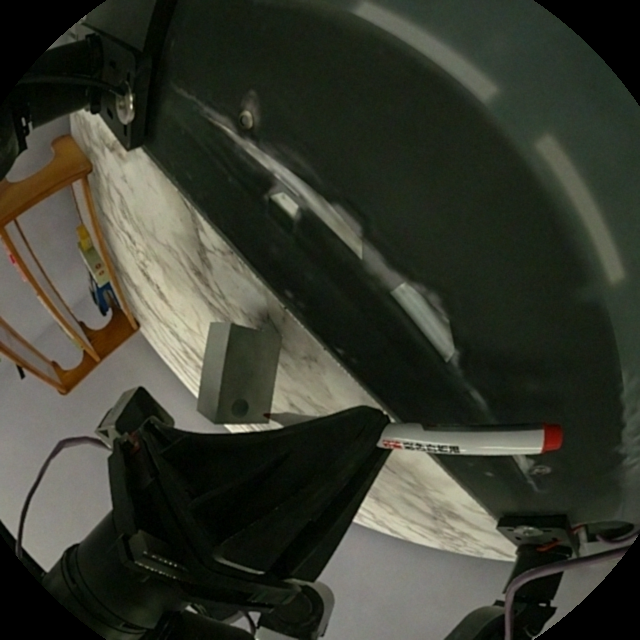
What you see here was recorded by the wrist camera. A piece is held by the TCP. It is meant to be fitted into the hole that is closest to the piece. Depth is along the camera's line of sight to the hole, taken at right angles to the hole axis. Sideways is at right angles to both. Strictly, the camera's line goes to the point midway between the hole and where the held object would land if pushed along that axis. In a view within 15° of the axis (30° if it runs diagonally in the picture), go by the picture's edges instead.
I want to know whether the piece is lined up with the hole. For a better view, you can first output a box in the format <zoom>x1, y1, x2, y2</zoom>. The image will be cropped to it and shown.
<zoom>200, 350, 310, 460</zoom>
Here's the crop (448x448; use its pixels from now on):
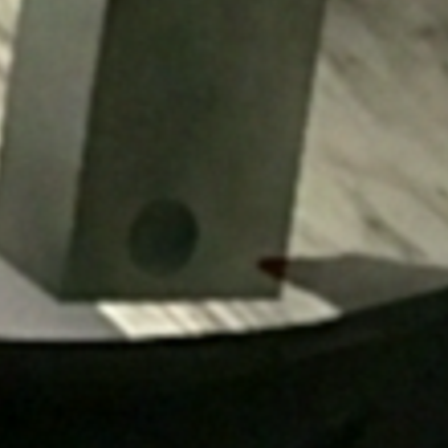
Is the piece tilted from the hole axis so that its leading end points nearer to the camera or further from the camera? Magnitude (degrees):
4° nearer
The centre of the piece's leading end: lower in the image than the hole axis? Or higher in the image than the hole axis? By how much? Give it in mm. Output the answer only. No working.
2.8 mm higher
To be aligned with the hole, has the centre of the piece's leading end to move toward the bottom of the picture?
Yes
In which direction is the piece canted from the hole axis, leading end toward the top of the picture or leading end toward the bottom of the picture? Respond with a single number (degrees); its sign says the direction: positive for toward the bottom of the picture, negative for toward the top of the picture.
9
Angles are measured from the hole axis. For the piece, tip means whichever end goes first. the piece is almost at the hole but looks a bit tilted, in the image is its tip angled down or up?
its tip is angled down.
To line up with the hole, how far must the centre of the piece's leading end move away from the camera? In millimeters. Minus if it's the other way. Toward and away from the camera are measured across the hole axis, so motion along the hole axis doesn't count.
0.0
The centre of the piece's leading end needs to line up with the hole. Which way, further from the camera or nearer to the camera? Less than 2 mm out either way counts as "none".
none
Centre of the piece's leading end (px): x=259, y=263
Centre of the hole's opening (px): x=163, y=238
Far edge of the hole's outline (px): x=193, y=253
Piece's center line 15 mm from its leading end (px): x=342, y=281
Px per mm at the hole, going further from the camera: 5.5
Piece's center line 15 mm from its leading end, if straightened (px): x=330, y=295
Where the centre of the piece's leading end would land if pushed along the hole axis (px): x=171, y=221
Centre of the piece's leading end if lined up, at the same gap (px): x=250, y=282
